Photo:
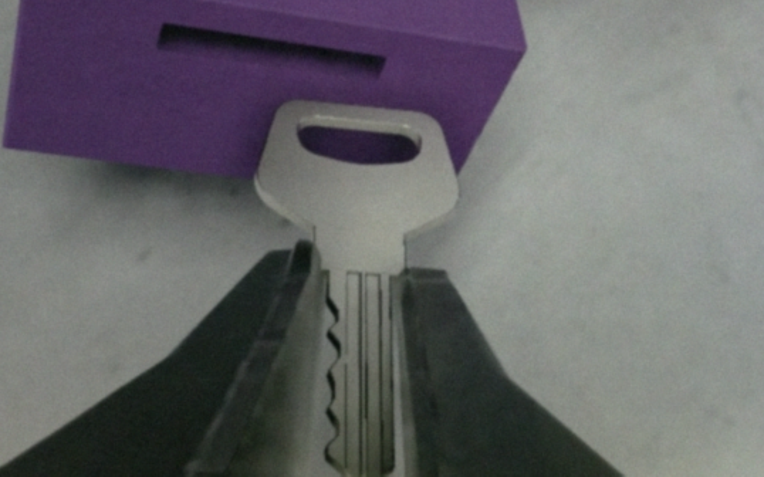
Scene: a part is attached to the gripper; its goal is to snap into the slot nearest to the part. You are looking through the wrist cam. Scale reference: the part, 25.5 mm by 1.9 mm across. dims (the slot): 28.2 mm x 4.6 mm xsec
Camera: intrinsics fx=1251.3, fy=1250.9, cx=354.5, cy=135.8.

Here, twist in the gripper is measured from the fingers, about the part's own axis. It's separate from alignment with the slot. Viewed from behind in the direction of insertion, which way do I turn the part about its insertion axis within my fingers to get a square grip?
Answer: Anticlockwise

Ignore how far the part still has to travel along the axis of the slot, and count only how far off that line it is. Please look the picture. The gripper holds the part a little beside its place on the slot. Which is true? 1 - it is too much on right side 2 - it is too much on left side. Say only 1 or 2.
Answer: 1

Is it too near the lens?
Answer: No

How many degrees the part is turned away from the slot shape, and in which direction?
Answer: 7° counterclockwise

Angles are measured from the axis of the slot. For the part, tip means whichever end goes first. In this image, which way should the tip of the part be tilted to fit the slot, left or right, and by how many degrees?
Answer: Left, 4 degrees

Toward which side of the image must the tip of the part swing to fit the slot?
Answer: Left

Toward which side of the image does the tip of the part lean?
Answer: Right

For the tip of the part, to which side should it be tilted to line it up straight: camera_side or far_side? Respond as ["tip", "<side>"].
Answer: ["tip", "far_side"]
